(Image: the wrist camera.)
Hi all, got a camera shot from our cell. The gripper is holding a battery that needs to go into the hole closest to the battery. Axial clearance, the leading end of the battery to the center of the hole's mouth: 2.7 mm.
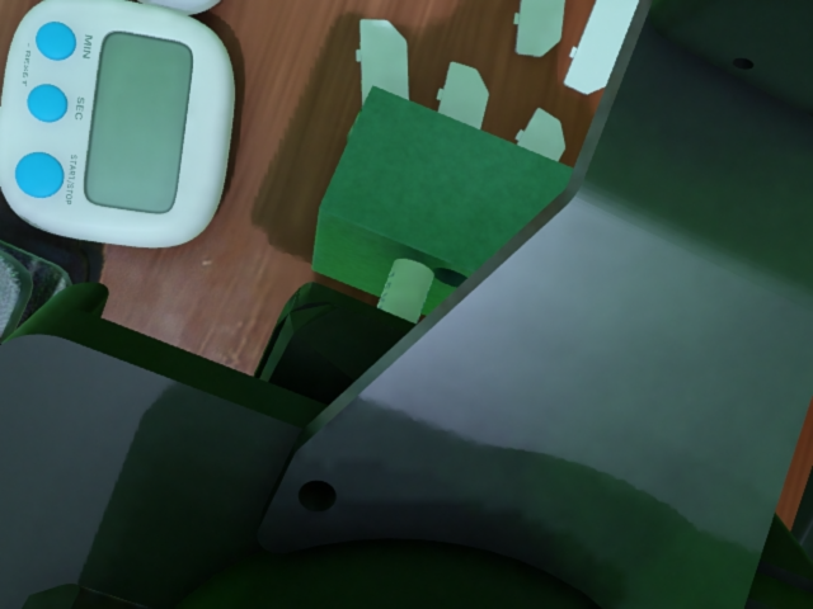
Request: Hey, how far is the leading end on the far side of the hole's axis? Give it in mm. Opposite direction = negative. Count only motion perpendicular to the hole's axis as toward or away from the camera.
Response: -5

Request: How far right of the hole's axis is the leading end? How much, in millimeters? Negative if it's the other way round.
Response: -10

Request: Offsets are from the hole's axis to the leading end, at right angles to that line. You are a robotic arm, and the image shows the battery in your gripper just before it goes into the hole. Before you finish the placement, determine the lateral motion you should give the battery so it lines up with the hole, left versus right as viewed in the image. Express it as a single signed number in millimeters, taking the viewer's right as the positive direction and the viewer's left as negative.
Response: +10 mm

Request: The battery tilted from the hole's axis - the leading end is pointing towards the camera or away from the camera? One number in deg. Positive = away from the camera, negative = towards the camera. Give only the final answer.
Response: 0
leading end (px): (414, 267)
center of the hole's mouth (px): (451, 278)
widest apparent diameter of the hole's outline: 44 px
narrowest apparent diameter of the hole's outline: 15 px
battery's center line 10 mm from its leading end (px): (401, 303)
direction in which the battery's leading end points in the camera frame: [0.33, -0.89, 0.31]
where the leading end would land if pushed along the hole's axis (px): (418, 257)
